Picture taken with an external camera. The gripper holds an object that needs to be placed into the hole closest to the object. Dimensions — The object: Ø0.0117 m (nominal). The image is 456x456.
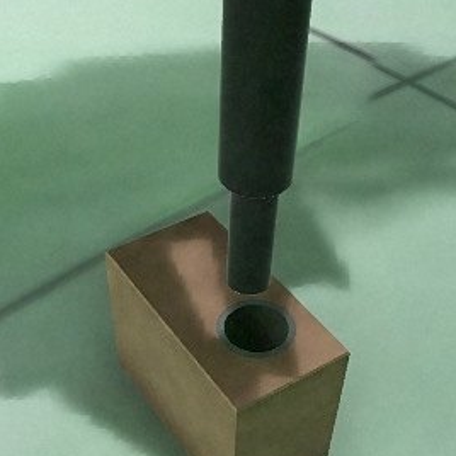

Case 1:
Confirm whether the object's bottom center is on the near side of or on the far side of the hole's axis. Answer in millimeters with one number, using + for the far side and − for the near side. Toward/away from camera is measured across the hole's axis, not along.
-3.9
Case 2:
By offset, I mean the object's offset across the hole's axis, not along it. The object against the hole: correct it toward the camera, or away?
away
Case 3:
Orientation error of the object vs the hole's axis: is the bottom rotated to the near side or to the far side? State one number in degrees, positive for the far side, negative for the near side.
0.2
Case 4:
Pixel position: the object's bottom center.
(248, 282)
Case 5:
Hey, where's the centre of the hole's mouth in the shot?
(256, 327)
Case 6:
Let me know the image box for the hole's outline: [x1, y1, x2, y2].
[224, 304, 288, 352]
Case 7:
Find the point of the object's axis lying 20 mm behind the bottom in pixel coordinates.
(254, 191)
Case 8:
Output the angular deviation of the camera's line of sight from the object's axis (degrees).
46.2
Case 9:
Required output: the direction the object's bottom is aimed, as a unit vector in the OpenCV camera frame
[-0.04, 0.64, 0.77]
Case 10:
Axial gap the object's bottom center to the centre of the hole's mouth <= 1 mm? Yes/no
No
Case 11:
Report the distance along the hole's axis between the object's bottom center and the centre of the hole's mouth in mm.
15.6 mm
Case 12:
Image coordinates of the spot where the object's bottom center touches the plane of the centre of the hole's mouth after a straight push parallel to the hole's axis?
(245, 342)
